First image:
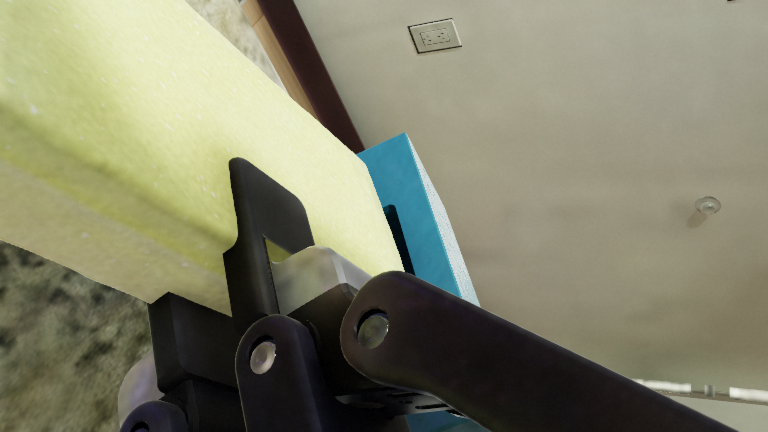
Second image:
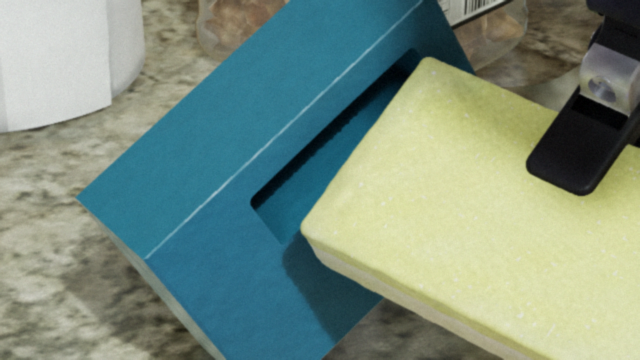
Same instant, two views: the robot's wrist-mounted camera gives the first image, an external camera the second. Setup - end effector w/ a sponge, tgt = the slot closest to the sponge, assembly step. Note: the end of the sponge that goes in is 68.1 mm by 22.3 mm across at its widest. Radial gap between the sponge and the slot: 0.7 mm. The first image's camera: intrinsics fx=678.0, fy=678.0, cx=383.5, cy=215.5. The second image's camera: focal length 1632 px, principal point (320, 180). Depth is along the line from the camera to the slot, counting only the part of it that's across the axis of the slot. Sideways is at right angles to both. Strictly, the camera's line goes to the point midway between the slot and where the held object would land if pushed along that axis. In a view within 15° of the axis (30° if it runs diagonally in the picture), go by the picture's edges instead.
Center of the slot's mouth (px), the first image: (379, 293)
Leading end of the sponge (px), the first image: (367, 270)
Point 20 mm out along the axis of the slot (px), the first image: (349, 250)
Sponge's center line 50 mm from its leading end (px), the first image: (249, 188)
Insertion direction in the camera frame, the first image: [0.40, 0.65, 0.65]
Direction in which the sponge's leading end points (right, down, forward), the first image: [0.51, 0.42, 0.75]
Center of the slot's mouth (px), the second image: (347, 145)
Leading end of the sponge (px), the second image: (370, 156)
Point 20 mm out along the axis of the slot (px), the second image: (386, 173)
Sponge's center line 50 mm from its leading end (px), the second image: (509, 221)
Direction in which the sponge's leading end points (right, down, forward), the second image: [-0.77, -0.37, 0.52]
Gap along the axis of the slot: 11 mm
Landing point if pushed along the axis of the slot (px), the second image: (347, 140)
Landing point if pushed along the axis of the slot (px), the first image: (384, 294)

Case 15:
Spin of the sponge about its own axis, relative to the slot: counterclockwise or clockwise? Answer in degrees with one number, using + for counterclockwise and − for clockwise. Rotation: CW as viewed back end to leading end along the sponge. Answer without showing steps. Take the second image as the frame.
0

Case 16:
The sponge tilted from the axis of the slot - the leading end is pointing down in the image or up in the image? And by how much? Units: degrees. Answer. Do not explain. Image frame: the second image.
Down, 8°

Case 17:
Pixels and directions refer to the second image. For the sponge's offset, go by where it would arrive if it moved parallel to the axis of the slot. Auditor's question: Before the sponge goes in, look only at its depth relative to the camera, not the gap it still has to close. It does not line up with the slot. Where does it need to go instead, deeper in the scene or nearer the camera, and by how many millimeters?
Deeper in the scene, 1 mm

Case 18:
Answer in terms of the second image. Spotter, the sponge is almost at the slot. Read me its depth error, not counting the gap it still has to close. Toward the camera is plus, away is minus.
+1 mm

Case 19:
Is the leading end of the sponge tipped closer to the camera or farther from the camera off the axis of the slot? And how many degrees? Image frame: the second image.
Closer, 13°

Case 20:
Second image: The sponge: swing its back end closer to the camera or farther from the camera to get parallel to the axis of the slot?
Closer

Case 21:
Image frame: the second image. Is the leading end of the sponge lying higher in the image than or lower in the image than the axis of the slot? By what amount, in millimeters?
Higher, 1 mm

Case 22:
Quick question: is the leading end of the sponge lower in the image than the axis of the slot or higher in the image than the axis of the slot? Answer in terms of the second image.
Higher
